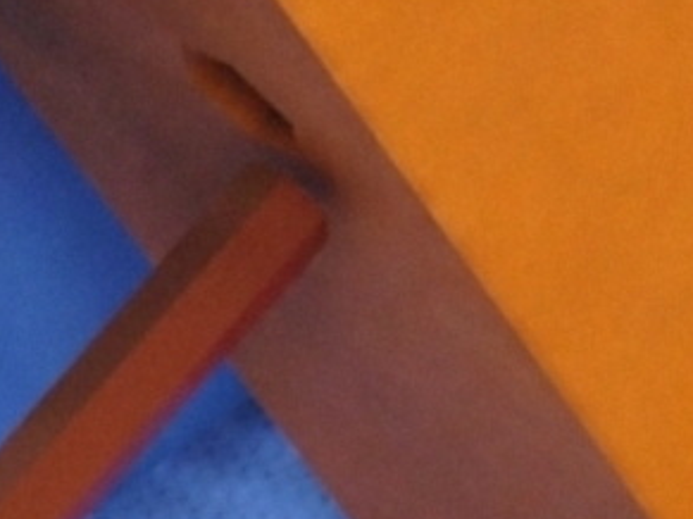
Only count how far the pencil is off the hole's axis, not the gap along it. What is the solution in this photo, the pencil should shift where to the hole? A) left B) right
A
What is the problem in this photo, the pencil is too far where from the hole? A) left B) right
B
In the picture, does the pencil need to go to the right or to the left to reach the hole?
It needs to go to the left.
